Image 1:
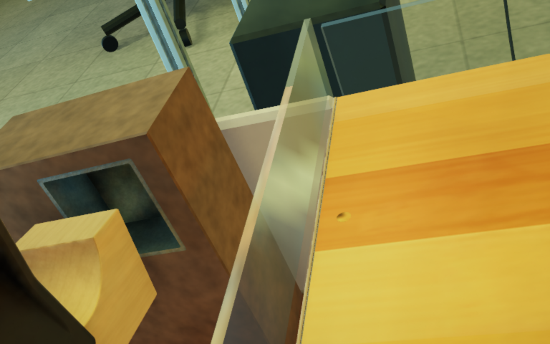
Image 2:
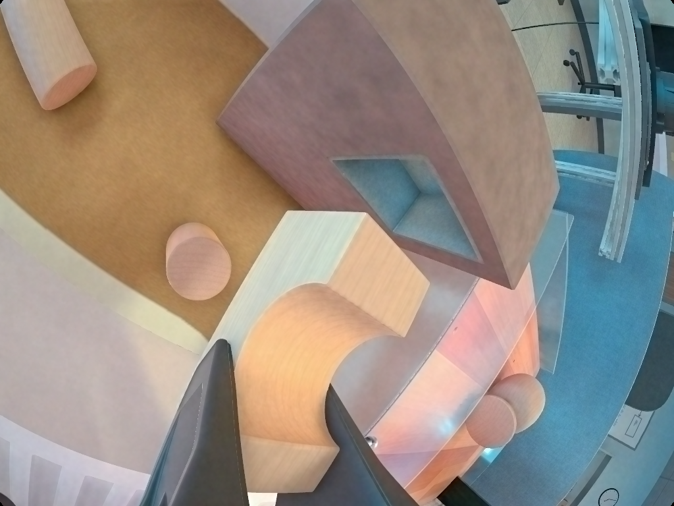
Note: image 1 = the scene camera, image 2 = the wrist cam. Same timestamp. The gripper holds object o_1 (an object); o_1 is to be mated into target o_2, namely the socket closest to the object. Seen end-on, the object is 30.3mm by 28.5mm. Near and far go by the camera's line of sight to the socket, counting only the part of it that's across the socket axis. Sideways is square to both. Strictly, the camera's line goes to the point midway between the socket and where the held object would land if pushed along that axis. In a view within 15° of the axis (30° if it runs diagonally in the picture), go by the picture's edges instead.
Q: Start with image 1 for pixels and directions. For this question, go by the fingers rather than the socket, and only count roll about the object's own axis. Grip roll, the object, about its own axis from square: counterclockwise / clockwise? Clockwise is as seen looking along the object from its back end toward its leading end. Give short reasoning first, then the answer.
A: Across its leading end, its midline runs from [75, 215] to [117, 299]
Square in the fingers, that would run from [72, 216] to [120, 299]
So it's rolled about 5° clockwise
Answer: clockwise
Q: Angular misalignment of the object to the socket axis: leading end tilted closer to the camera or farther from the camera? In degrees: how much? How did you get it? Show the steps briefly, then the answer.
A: Leading end at [97, 259]
20 mm back along its center line: [63, 302]
If it were straight, that would be at [66, 312]
The difference has a component of 6.5 px closer to the camera
At about 2.1 px/mm, that's 6.5 / 2.1 = 3.1 mm
Its back end leans asin(3.1 / 20) = 9° that way, so its leading end points farther from the camera
Answer: 9 deg farther
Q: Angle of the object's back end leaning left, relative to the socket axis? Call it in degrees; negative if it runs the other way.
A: 6
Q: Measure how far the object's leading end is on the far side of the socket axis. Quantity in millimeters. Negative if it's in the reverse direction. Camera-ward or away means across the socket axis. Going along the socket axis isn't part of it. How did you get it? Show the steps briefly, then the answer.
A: Image 1: leading end at [97, 259], socket at [112, 215]
Image 2: leading end at [357, 244], socket at [403, 206]
Let g be the gap along the axis, d the offset away from image 1's camera, and s the offset to the right in image 1
s ≈ 2.5 mm
In image 1 it looks 13.3 mm out along the axis: 0.75 g + 0.66 d - 0.01 s = 13.3
In image 2 it looks -3.5 mm across the axis (right is positive): -1.0 d = -3.5
Solving: g = 14.7 mm, d = 3.5 mm
Answer: 3.5
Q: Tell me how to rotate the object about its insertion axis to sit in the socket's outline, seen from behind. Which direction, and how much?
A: Counterclockwise, 2 degrees
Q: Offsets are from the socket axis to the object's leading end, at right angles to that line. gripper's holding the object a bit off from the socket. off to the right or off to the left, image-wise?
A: to the right
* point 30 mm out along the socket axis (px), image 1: [69, 288]
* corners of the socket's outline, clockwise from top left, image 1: [42, 182], [129, 163], [181, 247], [98, 260]
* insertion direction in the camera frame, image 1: [0.18, -0.60, 0.78]
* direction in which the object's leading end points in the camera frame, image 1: [0.19, -0.45, 0.88]
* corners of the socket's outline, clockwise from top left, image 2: [331, 160], [423, 159], [478, 260], [392, 232]
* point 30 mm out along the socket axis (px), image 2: [330, 302]
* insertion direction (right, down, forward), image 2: [0.61, -0.78, 0.13]
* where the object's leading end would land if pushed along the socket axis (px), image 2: [390, 201]
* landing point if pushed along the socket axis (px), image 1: [116, 225]
